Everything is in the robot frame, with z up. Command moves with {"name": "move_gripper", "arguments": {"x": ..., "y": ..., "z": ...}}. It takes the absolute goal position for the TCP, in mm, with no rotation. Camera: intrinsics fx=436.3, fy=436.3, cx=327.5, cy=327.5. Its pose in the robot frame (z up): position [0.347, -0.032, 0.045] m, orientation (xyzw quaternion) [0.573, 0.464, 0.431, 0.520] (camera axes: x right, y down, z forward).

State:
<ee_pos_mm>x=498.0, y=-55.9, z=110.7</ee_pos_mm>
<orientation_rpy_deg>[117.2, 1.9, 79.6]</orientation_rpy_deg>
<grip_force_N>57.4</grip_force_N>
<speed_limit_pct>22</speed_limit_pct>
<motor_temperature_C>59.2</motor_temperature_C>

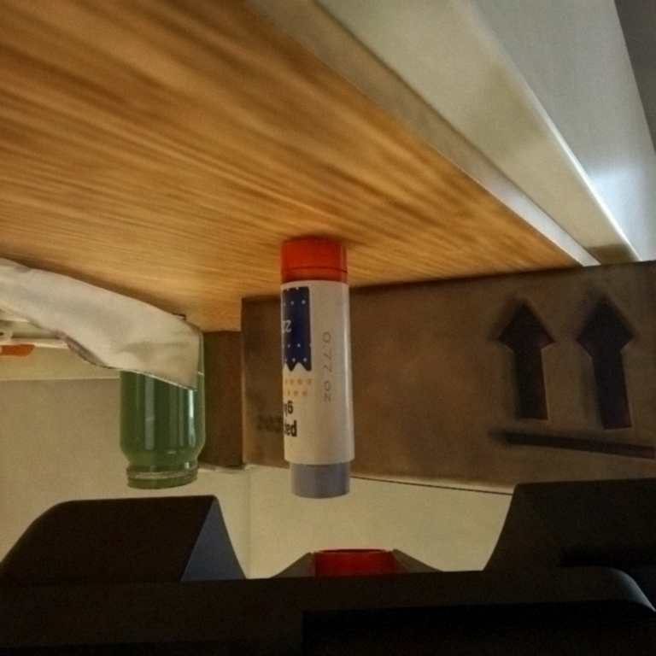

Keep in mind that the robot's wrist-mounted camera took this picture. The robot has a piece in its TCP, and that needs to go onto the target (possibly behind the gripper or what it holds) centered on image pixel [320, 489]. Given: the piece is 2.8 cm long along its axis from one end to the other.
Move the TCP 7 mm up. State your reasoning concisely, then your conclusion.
Now at x=498.0, y=-55.9, z=110.7
Move by x=0.0, y=0.0, z=7.0
x: 498.0 + 0.0 = 498.0
y: -55.9 + 0.0 = -55.9
z: 110.7 + 7.0 = 117.7
Answer: {"name": "move_gripper", "arguments": {"x": 498.0, "y": -55.9, "z": 117.7}}
